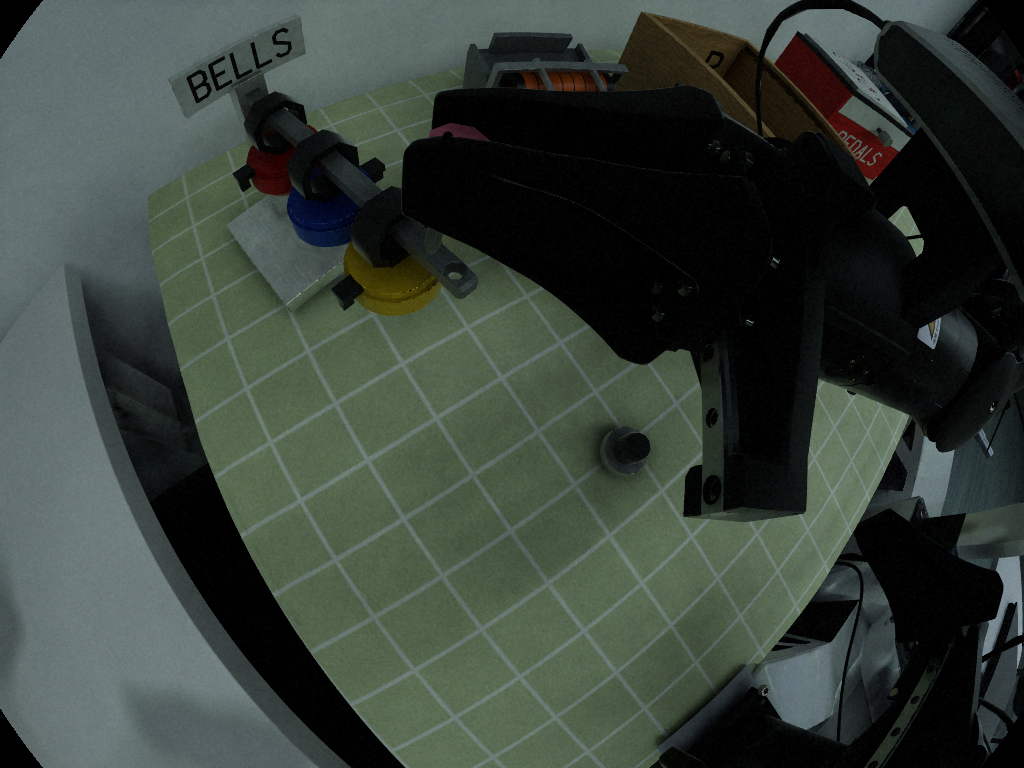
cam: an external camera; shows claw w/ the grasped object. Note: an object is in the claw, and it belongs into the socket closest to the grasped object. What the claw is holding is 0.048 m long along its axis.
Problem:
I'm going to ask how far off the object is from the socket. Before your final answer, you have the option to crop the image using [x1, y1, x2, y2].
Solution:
[380, 210, 490, 320]
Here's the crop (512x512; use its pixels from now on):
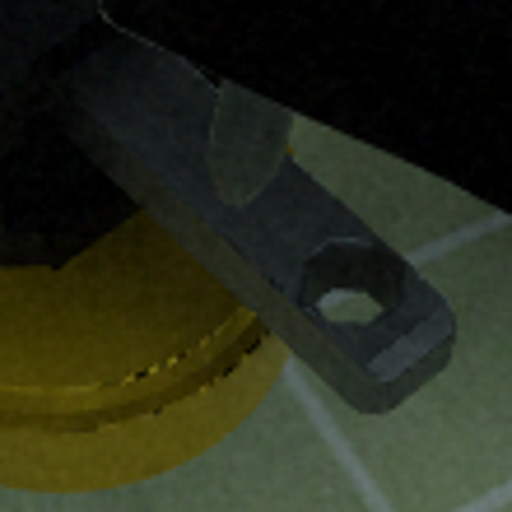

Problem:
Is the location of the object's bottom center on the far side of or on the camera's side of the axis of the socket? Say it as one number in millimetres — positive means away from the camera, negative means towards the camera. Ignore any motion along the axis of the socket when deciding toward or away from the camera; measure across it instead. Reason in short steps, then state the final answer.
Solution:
Bottom at [234, 195], socket at [351, 281]
Gap along the axis ≈ 9.1 mm
Pushed straight in, it lands at [232, 265]
Its miss has a component of 10.1 px away from the camera
Scale that way ≈ 11.23 px/mm
Offset = 10.1 / 11.23 = 0.9 mm
So: 0.9

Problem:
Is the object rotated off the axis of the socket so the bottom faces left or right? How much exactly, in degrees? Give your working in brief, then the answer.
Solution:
Bottom at [234, 195]
10 mm back along its center line: [254, 112]
If it were straight, that would be at [236, 109]
The difference has a component of 18.9 px right
At about 15.16 px/mm, that's 18.9 / 15.16 = 1.2 mm
Its back end leans asin(1.2 / 10) = 7° that way, so its bottom points left
So: left, 7°

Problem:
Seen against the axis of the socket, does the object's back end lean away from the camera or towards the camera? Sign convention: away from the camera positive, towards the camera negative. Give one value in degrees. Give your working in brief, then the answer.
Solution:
If it were straight, the object would be seen about 35° from end-on
It's seen about 35° from end-on
Its back end leans 35 - 35 = 0°
So: 0
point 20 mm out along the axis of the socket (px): [371, 119]
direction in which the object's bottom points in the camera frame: [-0.30, 0.28, 0.91]
